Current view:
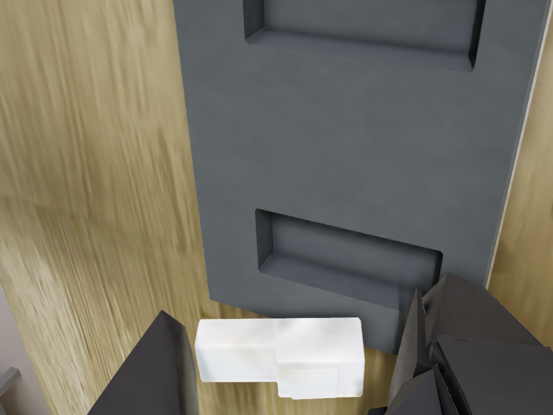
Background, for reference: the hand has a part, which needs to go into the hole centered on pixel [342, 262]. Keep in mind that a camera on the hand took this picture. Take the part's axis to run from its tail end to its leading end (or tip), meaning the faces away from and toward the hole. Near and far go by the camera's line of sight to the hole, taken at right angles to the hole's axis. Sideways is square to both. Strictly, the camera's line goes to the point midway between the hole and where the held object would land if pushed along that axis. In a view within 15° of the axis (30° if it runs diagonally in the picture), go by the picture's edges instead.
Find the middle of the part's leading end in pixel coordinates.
(280, 335)

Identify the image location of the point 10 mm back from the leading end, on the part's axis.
(278, 385)

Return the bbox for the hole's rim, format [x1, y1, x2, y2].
[254, 207, 443, 319]

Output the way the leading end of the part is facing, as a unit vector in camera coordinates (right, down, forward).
[0.03, -0.62, 0.79]

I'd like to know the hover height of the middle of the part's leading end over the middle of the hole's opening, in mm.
7.8

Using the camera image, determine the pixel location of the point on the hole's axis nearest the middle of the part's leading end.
(324, 293)

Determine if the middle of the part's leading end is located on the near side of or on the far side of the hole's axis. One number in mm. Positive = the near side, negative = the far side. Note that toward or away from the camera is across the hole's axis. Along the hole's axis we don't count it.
-13.8

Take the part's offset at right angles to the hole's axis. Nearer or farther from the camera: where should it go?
nearer

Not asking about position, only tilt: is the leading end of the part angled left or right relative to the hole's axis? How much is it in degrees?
22° left

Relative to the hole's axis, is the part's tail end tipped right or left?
right

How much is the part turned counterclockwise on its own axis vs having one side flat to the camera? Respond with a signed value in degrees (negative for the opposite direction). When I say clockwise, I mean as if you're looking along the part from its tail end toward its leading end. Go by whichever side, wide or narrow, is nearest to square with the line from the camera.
4

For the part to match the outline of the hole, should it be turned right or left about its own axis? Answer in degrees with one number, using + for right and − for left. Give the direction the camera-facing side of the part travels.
1
